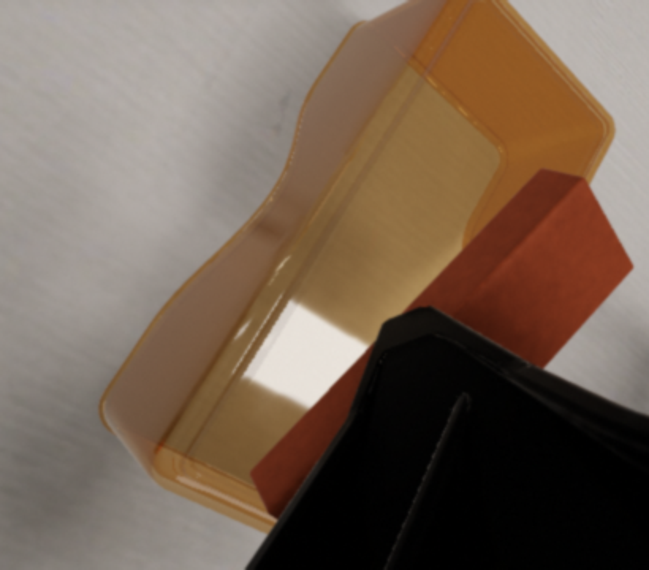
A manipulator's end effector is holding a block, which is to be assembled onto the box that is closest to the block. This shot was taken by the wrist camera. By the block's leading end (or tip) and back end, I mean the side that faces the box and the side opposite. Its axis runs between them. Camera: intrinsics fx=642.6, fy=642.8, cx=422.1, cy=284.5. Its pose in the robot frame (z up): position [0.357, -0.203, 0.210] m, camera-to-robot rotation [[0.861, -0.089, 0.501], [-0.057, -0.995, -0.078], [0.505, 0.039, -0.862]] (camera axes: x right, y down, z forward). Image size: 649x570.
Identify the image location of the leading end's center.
[436, 350]
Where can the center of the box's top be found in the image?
[436, 267]
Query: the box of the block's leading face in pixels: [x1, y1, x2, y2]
[246, 165, 592, 533]
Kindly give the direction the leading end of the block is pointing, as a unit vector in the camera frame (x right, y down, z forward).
[-0.49, -0.30, 0.82]
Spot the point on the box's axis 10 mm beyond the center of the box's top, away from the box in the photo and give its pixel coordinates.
[458, 268]
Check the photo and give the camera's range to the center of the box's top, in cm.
16.6 cm
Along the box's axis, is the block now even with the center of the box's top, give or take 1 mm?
no
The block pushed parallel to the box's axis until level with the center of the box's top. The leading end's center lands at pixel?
[397, 341]
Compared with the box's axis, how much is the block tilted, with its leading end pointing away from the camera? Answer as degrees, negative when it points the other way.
-2
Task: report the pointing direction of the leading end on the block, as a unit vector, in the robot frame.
[0.02, 0.26, -0.97]
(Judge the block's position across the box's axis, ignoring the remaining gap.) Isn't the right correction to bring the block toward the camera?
No
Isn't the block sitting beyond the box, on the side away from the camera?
No
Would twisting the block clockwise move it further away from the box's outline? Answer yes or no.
Yes
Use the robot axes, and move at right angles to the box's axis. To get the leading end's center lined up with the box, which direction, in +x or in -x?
+x
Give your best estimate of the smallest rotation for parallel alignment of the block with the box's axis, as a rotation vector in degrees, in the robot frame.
[-15, 1, 0]
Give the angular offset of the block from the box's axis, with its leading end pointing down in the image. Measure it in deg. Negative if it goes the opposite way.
-15
